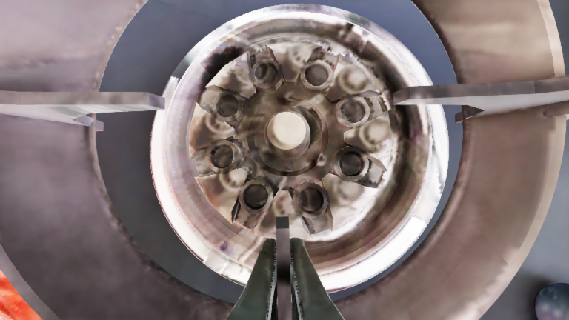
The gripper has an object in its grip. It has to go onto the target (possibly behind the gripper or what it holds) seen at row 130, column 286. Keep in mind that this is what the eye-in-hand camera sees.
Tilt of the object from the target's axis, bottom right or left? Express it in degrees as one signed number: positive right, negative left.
-3
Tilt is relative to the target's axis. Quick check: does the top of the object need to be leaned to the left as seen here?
Yes.
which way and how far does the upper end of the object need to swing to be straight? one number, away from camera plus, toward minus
+6°
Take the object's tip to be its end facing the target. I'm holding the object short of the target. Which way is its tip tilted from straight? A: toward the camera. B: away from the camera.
B
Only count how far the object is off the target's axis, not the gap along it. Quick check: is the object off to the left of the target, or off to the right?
It's off to the left.
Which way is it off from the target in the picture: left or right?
Left
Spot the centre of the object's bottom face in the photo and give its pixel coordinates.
[280, 123]
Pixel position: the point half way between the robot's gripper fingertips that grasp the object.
[283, 248]
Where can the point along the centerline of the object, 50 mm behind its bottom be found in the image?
[279, 94]
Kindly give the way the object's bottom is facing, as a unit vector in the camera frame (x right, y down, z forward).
[-0.01, 0.05, 1.00]
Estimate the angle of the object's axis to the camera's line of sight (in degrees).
12°
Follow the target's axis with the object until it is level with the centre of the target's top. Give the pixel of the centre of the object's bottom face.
[282, 131]
